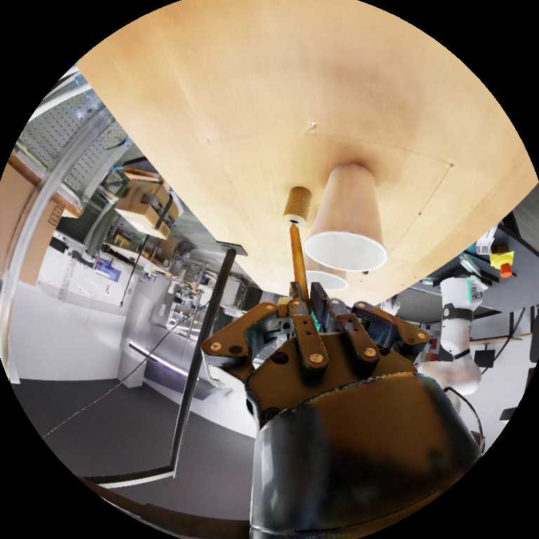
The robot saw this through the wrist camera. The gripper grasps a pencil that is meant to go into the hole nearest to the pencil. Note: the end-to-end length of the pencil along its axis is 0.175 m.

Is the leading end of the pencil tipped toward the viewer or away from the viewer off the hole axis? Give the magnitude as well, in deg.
27 degrees away
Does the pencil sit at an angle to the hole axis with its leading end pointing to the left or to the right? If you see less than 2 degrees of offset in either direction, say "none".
Left
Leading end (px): [293, 222]
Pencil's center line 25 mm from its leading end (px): [294, 233]
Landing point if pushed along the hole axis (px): [293, 220]
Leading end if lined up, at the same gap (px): [293, 223]
